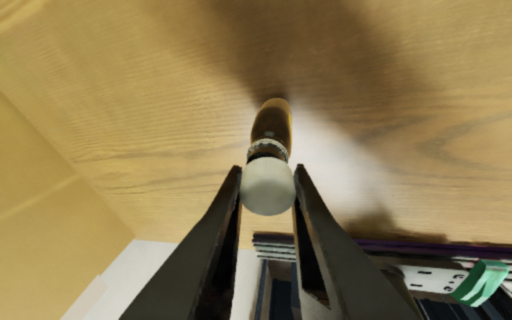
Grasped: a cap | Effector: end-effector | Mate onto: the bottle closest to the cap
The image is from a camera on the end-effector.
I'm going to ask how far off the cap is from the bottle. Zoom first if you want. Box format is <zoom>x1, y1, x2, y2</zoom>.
<zoom>220, 130, 320, 230</zoom>
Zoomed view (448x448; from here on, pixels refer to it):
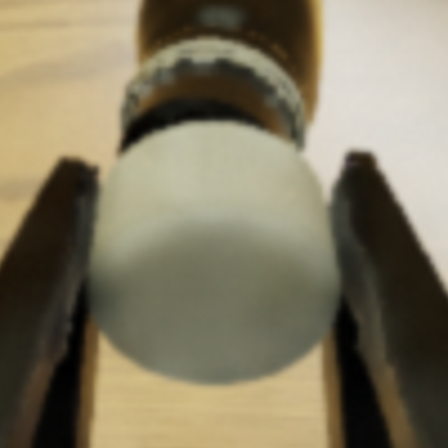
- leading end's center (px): [211, 216]
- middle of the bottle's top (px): [199, 174]
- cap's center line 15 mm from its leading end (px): [212, 301]
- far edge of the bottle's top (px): [184, 238]
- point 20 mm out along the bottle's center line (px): [173, 271]
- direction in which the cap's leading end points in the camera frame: [0.05, -0.54, 0.84]
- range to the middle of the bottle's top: 9.9 cm
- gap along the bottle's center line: 8.6 mm
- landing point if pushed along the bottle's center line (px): [219, 179]

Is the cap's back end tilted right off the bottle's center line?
yes
